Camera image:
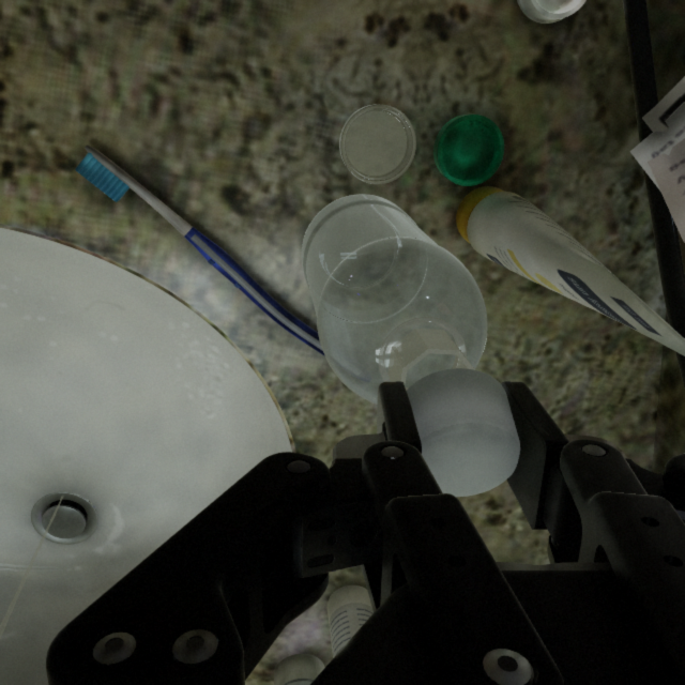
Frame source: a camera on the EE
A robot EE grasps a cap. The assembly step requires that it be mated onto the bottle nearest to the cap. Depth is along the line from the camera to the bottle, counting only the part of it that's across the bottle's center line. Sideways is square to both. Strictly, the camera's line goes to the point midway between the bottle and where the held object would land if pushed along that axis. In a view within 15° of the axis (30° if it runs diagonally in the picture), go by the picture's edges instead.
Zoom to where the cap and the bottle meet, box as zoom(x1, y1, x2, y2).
zoom(380, 300, 580, 500)
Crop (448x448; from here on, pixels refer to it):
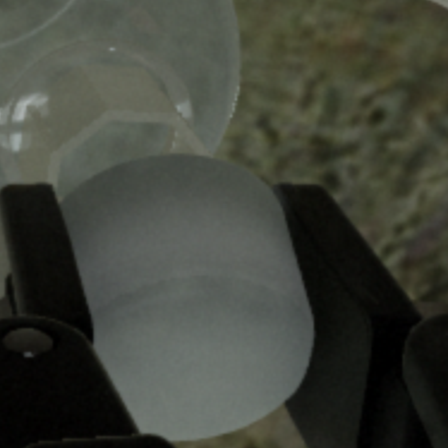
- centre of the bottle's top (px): (129, 191)
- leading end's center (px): (161, 242)
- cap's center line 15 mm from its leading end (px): (182, 341)
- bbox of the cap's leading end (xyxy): [39, 152, 284, 322]
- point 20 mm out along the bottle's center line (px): (172, 268)
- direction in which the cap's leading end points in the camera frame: [-0.02, -0.64, 0.77]
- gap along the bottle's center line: 14.6 mm
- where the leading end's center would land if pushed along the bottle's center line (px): (130, 188)
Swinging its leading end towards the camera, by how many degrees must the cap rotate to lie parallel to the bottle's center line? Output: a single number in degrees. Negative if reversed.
-12.9
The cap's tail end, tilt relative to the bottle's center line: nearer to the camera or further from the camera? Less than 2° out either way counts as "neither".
further
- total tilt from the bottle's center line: 18.3°
